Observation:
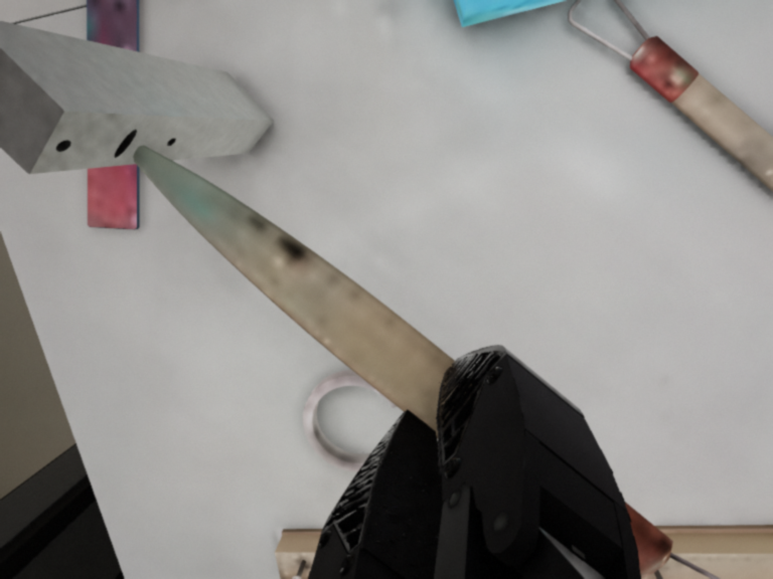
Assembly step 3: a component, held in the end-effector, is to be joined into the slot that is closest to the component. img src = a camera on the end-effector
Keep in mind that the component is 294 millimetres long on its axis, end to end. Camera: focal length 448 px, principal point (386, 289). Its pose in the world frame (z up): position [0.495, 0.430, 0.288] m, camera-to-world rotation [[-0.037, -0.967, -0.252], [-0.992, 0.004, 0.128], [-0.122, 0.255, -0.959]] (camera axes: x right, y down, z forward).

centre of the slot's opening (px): (125, 143)
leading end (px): (136, 151)
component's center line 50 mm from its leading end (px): (254, 247)
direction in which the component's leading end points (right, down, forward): [-0.77, -0.63, -0.10]
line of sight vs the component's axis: 64 deg
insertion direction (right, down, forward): [-0.69, -0.71, -0.10]
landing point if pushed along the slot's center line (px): (124, 139)
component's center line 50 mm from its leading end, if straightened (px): (244, 258)
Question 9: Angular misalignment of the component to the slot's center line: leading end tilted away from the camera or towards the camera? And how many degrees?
away, 1 deg
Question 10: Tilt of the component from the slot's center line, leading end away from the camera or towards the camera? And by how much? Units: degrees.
away, 1 deg
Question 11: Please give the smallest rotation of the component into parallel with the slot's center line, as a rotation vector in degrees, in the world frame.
[-1, 1, -6]
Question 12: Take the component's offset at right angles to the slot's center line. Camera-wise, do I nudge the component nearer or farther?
farther
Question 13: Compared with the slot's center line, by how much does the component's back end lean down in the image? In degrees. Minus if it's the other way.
-6
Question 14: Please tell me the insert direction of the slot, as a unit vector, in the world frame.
[0.74, 0.67, 0.00]
